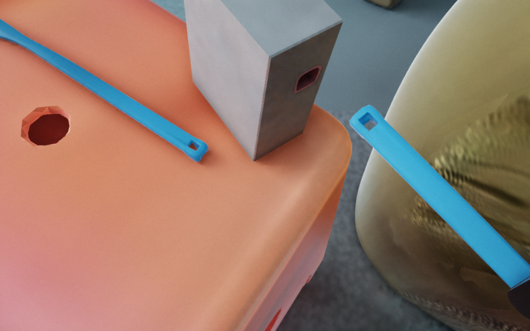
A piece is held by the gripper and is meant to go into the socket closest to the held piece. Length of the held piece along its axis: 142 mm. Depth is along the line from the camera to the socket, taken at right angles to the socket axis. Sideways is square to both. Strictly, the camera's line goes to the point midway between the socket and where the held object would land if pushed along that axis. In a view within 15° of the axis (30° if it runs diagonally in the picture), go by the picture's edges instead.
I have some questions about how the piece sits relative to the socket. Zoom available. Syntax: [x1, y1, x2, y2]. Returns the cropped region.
[230, 0, 460, 230]
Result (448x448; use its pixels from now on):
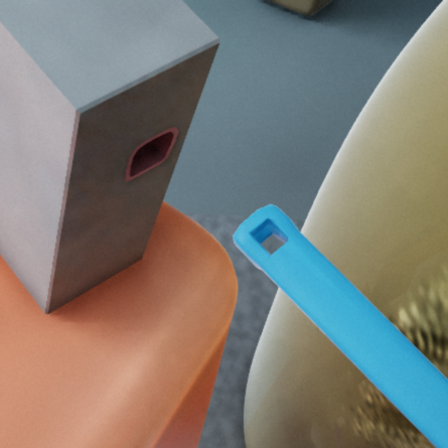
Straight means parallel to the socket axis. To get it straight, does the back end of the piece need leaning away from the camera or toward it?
Away from the camera
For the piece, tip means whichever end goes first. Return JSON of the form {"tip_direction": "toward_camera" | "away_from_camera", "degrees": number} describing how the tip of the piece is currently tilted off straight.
{"tip_direction": "away_from_camera", "degrees": 7}
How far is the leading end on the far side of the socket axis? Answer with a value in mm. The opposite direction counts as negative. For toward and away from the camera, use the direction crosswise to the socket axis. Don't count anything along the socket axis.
-10.6
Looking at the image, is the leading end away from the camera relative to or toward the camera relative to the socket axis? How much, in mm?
10.6 mm toward
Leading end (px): [249, 220]
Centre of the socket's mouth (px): [151, 153]
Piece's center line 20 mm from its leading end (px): [336, 310]
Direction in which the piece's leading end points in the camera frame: [-0.55, -0.72, 0.42]
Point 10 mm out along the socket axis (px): [185, 192]
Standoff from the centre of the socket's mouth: 24.6 mm
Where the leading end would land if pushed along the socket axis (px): [155, 116]
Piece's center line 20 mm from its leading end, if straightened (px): [334, 315]
